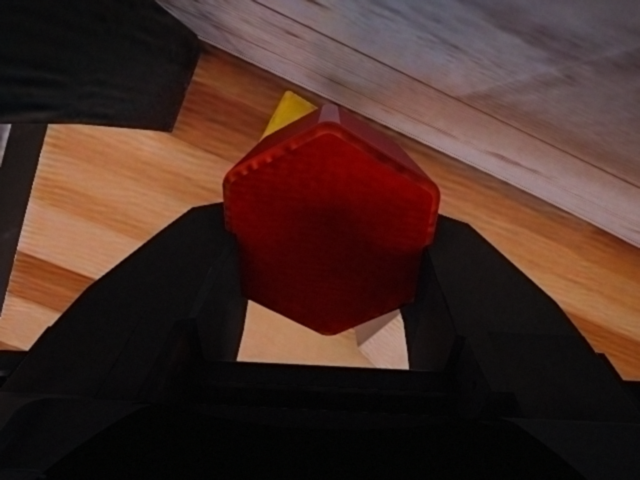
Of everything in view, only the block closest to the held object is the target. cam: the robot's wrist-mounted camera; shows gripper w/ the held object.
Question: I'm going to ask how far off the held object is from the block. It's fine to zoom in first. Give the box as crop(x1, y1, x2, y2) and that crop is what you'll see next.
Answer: crop(180, 20, 480, 320)
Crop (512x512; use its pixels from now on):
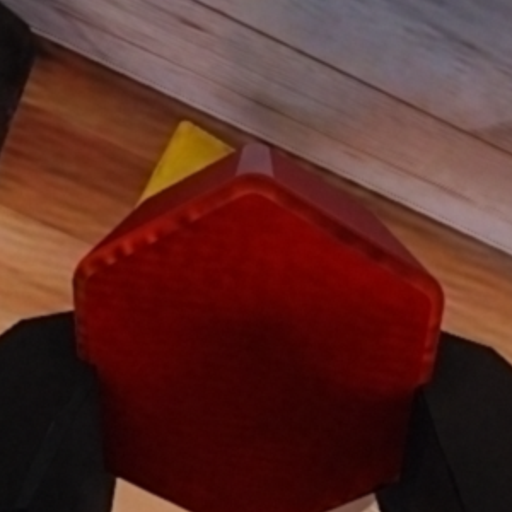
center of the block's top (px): (214, 241)
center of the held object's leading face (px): (255, 279)
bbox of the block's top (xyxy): [102, 119, 329, 352]
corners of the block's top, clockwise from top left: (182, 119), (329, 207), (243, 352), (102, 274)
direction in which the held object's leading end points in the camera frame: [0.03, -0.40, 0.92]
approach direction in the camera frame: [0.00, -0.27, 0.96]
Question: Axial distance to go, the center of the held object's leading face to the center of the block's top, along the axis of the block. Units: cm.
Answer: Hard to tell when looking along the axis: probably 0 to 0.9 cm. A side view would settle it.
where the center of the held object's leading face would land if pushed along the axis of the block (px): (253, 274)
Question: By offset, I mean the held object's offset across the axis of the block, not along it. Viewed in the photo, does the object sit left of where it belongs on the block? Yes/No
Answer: No
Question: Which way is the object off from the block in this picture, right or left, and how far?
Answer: Right, 7 mm
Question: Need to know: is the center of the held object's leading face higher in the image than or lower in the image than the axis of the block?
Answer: lower
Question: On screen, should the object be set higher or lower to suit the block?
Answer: higher
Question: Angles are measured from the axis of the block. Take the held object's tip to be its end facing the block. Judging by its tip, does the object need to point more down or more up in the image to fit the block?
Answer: down
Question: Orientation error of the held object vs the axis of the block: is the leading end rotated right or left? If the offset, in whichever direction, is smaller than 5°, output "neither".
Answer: neither
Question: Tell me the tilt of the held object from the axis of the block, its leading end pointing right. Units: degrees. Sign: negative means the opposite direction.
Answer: 1.9
